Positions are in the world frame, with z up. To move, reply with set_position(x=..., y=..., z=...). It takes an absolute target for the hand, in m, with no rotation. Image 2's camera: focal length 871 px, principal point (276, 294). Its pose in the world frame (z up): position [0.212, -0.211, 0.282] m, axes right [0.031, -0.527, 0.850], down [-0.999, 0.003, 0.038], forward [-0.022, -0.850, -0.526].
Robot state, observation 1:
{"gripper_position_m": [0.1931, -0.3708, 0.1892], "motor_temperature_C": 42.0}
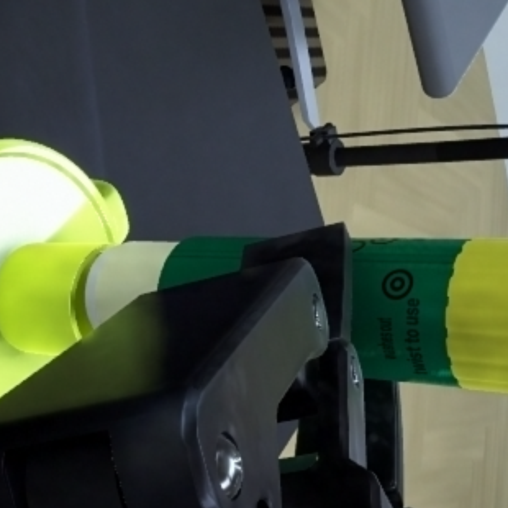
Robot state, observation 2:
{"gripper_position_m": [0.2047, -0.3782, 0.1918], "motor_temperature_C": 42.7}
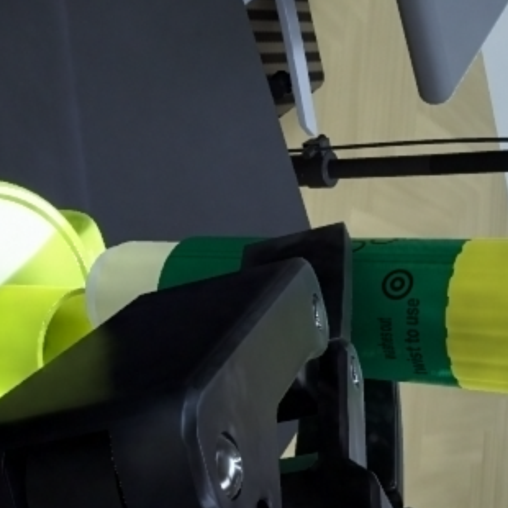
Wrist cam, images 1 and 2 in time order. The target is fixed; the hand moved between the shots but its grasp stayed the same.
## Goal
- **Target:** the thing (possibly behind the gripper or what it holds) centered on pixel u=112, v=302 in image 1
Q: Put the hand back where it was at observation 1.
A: set_position(x=0.1931, y=-0.3708, z=0.1892)

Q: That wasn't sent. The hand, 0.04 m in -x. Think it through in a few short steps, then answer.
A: Now at [0.2047, -0.3782, 0.1918]
Move by [-0.0400, 0.0000, 0.0000]
x: 0.2047 - 0.0400 = 0.1647
y: -0.3782 + 0.0000 = -0.3782
z: 0.1918 + 0.0000 = 0.1918
Final answer: set_position(x=0.1647, y=-0.3782, z=0.1918)
